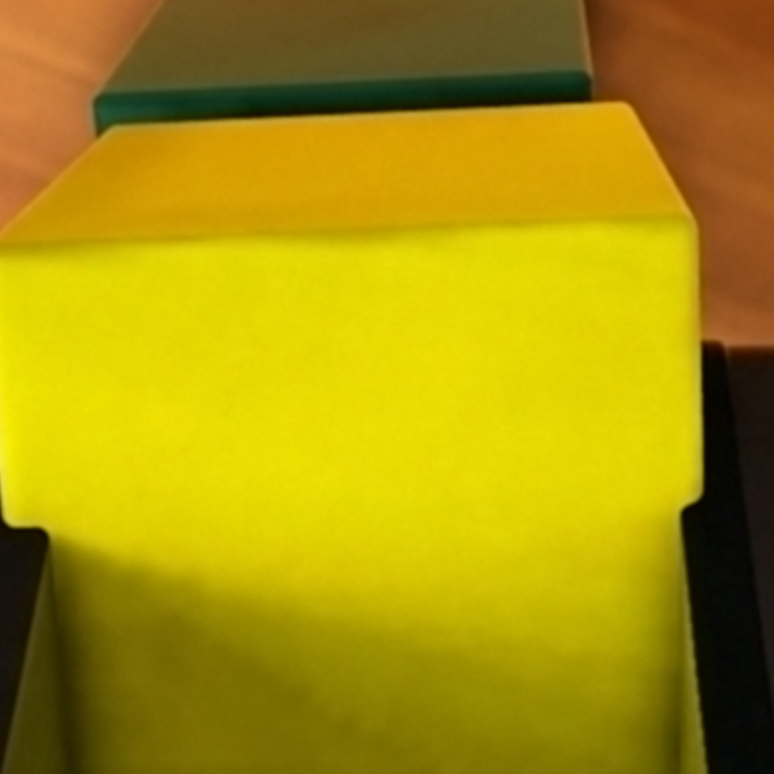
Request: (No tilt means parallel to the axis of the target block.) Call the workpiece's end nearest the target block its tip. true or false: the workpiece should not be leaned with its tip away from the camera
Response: true

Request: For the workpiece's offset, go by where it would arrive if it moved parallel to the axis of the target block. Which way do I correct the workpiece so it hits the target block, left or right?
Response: left

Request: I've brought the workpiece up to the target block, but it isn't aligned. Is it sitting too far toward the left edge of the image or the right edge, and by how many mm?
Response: The right edge, 2 mm
